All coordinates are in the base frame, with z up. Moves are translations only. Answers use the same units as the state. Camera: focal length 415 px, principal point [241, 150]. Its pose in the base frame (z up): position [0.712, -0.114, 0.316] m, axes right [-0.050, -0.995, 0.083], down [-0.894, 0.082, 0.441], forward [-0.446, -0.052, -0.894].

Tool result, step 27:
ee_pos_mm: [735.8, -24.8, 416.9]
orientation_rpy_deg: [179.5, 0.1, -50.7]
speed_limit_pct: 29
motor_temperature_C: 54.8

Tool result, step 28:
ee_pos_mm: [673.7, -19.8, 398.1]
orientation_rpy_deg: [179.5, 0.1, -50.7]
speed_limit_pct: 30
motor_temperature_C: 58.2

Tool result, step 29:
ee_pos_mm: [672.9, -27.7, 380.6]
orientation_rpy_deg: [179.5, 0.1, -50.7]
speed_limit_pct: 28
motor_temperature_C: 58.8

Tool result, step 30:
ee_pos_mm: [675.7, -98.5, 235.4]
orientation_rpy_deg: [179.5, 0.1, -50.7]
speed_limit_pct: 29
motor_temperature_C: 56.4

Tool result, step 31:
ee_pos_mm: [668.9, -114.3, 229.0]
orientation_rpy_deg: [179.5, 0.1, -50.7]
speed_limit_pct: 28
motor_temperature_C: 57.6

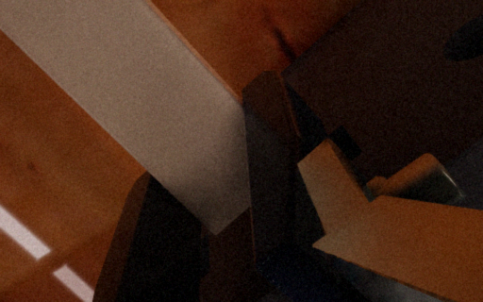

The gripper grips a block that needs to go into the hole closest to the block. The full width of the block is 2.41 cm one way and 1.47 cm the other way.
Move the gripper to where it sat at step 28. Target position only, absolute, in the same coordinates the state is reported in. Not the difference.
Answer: [673.7, -19.8, 398.1]
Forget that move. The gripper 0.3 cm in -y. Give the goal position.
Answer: [668.9, -117.3, 229.0]
